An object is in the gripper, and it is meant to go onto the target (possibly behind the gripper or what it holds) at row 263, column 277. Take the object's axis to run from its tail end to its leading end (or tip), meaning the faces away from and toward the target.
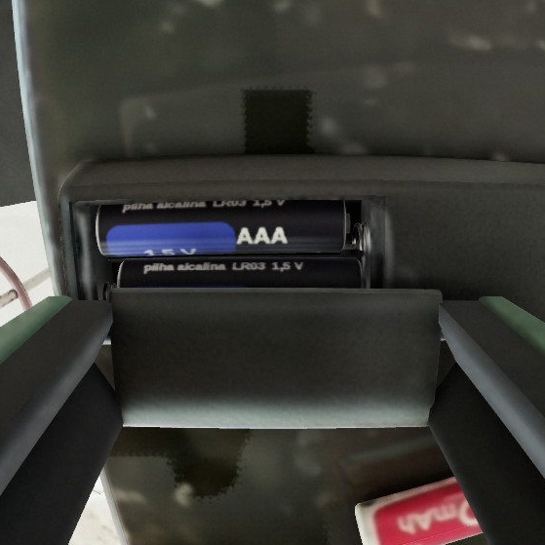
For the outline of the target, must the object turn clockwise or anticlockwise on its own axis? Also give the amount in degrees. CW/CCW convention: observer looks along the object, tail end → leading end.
1° anticlockwise
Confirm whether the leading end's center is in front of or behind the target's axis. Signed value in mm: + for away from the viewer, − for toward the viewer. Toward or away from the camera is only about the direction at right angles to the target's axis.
14.8
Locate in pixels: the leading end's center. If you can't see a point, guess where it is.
[275, 359]
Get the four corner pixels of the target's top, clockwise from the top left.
[54, 186], [499, 182], [486, 340], [69, 345]
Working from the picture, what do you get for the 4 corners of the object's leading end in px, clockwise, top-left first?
[112, 287], [439, 289], [426, 423], [124, 423]
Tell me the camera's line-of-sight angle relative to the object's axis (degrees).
20
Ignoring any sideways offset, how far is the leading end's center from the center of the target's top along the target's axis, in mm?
Unclear from nearly end-on: roughly 1 to 12 mm. A side view would settle it.
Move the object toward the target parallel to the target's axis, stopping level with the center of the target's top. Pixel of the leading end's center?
[275, 346]
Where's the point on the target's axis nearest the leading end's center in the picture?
[277, 271]
